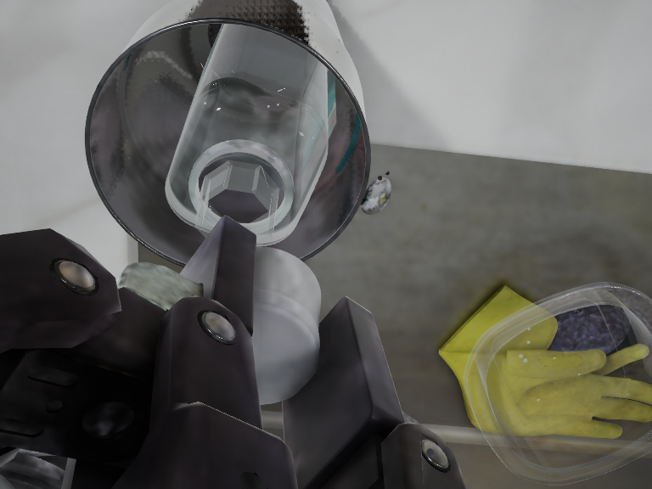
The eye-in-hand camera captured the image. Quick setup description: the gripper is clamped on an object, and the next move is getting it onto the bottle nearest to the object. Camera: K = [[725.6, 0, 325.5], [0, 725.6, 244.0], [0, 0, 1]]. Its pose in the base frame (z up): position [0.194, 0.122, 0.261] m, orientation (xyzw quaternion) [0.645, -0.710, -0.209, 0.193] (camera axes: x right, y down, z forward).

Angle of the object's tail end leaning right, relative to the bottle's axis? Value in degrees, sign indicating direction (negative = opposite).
-1
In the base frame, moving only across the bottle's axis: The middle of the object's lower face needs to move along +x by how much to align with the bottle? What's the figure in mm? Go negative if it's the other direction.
6
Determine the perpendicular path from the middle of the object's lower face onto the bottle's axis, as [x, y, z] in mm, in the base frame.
[5.7, 6.5, 0.0]
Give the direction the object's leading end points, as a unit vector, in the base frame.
[-0.01, -0.02, -1.00]
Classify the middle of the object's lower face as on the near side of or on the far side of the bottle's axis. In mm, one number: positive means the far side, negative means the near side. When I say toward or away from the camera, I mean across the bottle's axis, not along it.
4
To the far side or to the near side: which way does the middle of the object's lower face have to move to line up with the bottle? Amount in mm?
Near side, 4 mm
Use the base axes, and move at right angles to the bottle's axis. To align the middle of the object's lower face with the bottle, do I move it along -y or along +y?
+y
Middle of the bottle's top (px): [235, 219]
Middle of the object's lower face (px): [262, 294]
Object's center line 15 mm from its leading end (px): [254, 344]
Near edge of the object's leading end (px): [271, 246]
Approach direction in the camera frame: [0.00, -0.54, 0.84]
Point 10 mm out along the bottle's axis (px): [230, 244]
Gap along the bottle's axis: 20 mm
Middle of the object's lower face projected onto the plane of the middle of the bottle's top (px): [269, 239]
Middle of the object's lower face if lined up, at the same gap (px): [225, 274]
